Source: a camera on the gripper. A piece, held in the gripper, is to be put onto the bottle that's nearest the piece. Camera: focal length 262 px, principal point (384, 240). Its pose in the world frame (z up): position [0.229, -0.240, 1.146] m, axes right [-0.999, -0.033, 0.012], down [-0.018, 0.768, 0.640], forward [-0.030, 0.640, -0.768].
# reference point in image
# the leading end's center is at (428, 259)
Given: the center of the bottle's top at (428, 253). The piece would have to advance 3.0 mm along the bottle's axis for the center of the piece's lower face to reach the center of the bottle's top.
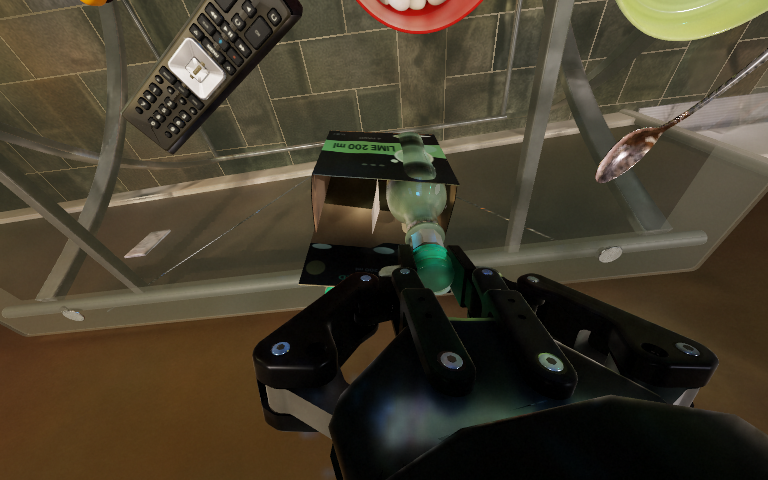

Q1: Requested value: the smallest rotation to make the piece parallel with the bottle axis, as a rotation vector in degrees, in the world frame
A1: [1, 0, 0]

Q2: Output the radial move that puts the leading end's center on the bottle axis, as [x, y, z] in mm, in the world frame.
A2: [0.1, -1.7, 0.0]

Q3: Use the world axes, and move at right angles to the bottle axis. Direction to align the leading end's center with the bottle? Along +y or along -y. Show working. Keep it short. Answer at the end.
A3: Move right ≈ 0.4 mm, along [-0.96, -0.28, 0.00]
Move farther from the camera ≈ -1.7 mm, along [-0.28, 0.96, 0.00]
y: 0.4 × -0.28 + -1.7 × 0.96 = -1.7 mm
Final answer: -y

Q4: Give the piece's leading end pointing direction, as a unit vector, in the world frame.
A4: [-0.01, -0.01, -1.00]

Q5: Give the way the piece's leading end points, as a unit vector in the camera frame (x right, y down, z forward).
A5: [-0.01, -0.65, 0.76]

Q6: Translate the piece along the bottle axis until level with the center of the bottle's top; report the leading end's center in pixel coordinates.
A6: (427, 255)
